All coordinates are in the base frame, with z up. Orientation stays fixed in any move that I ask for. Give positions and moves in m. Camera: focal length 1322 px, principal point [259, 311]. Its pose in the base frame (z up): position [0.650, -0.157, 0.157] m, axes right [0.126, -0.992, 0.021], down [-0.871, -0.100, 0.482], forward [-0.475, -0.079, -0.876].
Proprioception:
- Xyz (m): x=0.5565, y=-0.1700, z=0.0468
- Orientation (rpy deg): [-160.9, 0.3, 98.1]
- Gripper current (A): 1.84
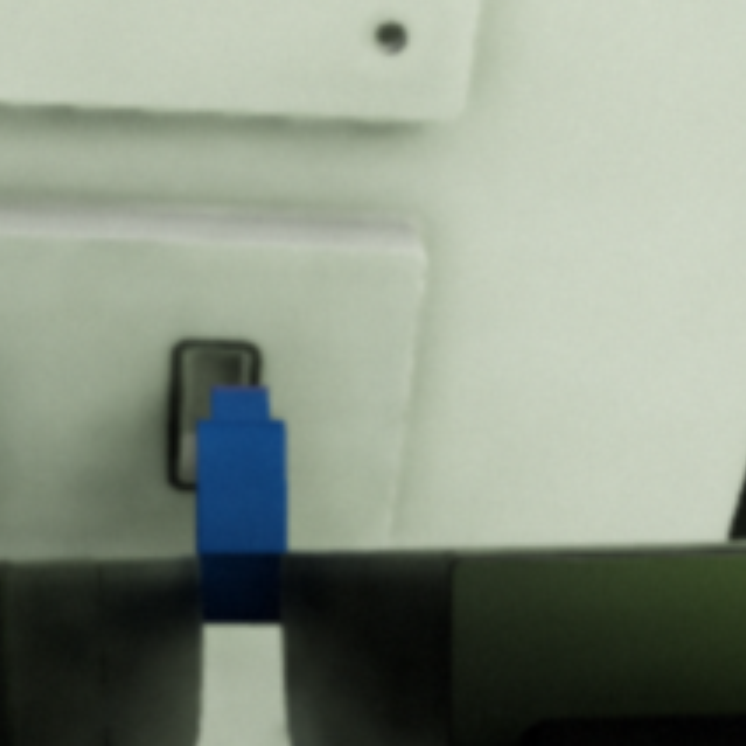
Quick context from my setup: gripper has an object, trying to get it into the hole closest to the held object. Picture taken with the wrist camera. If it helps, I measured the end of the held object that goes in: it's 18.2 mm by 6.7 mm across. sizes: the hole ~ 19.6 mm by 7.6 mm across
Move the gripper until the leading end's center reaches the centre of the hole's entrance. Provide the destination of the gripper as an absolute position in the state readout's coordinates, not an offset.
x=0.5544, y=-0.1671, z=0.0372
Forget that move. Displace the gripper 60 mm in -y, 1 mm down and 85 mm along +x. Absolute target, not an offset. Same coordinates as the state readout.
x=0.6415, y=-0.2300, z=0.0458
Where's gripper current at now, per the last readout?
1.84 A
